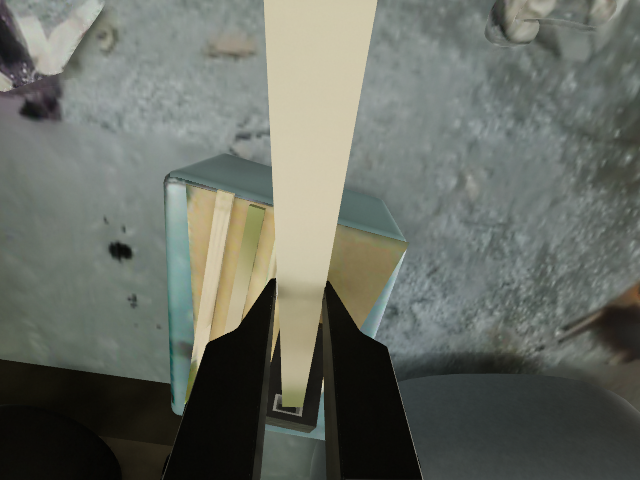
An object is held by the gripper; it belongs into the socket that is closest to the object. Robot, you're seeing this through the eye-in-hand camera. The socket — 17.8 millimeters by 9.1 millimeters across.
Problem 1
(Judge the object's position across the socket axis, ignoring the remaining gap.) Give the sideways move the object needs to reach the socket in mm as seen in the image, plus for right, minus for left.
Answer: -2.0 mm
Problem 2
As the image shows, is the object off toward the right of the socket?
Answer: Yes
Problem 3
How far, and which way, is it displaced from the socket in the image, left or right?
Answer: 2.0 mm right
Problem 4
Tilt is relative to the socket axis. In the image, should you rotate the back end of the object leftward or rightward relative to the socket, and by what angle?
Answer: Rightward, 7°
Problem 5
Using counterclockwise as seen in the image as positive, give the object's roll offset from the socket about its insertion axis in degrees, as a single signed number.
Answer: 9
